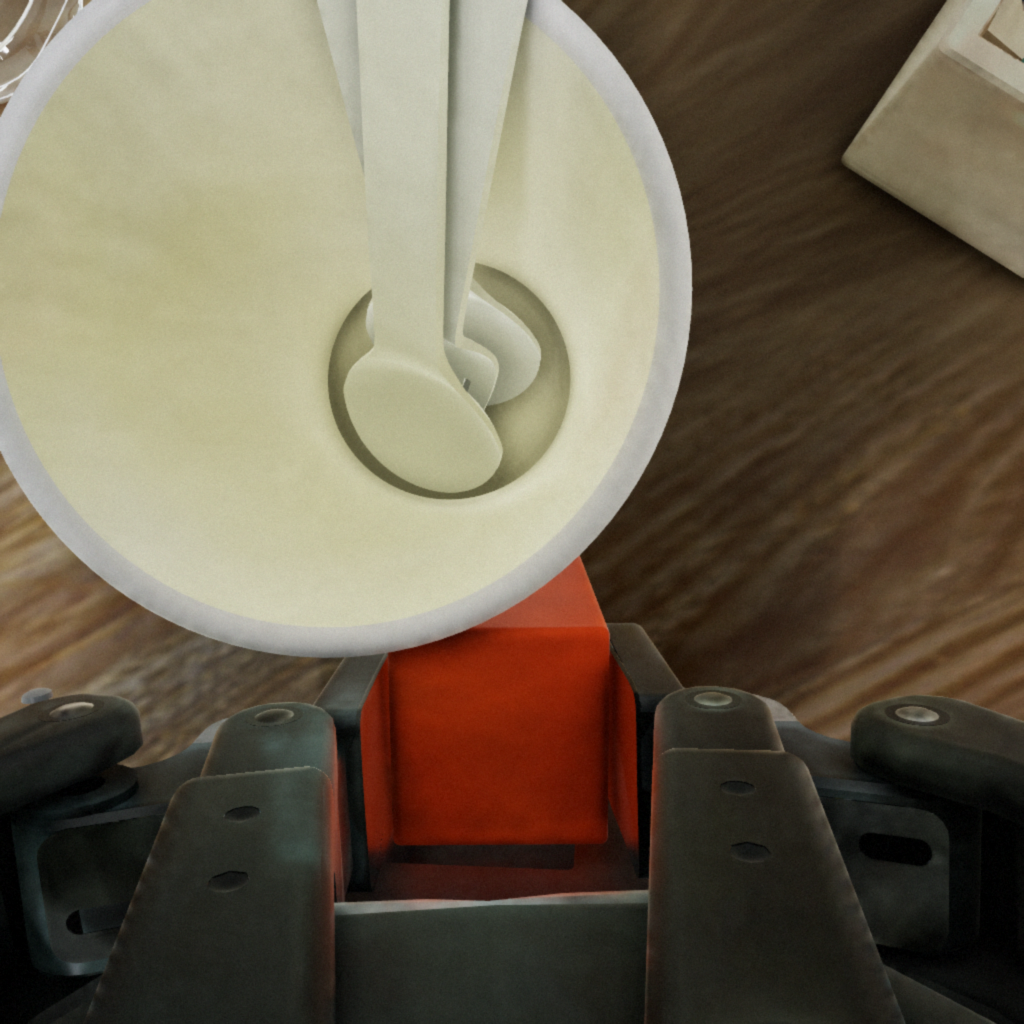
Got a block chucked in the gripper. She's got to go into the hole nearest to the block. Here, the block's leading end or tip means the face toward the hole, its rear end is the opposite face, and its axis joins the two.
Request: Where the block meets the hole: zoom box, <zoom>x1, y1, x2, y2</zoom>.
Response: <zoom>260, 524, 760, 1024</zoom>
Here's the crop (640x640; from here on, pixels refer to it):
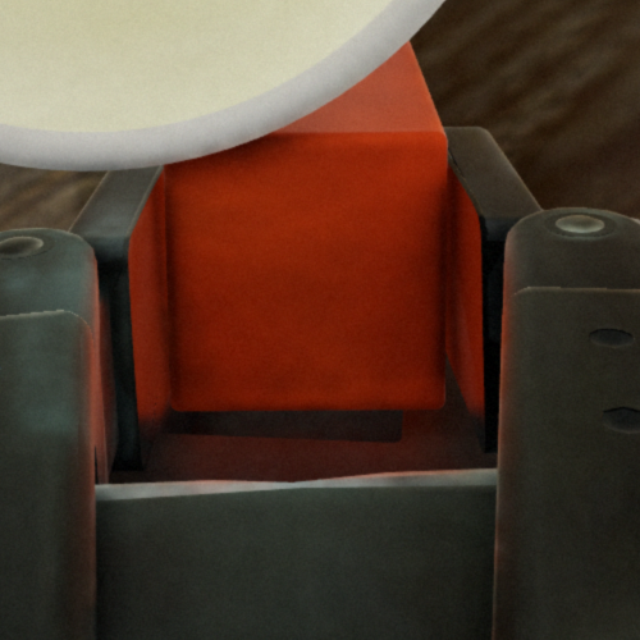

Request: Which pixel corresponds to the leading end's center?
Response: [310, 296]

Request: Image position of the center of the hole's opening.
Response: [290, 331]

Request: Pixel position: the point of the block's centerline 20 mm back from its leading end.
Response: [309, 144]

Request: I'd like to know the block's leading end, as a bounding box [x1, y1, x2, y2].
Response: [169, 216, 446, 415]

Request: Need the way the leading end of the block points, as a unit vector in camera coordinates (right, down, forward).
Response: [0.01, 0.99, 0.15]

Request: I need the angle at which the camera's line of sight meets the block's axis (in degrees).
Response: 67°

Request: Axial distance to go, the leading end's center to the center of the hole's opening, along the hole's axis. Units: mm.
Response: 5.4 mm

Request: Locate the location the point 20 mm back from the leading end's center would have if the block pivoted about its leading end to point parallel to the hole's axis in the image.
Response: [310, 141]

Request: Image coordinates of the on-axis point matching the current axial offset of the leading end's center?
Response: [290, 291]

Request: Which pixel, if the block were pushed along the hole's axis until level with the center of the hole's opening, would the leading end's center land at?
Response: [310, 337]

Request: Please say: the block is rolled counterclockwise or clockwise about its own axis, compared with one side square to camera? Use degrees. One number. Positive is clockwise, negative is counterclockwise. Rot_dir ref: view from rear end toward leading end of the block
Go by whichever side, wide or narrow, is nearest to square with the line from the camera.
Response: 1

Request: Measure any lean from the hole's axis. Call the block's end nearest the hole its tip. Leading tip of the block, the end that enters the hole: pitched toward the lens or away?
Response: Away

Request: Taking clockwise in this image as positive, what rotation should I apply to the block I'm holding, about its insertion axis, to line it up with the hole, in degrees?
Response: +5°

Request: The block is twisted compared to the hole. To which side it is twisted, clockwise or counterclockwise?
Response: Counterclockwise

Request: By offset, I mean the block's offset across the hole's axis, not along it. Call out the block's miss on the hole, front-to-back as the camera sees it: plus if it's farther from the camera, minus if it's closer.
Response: -2.2 mm
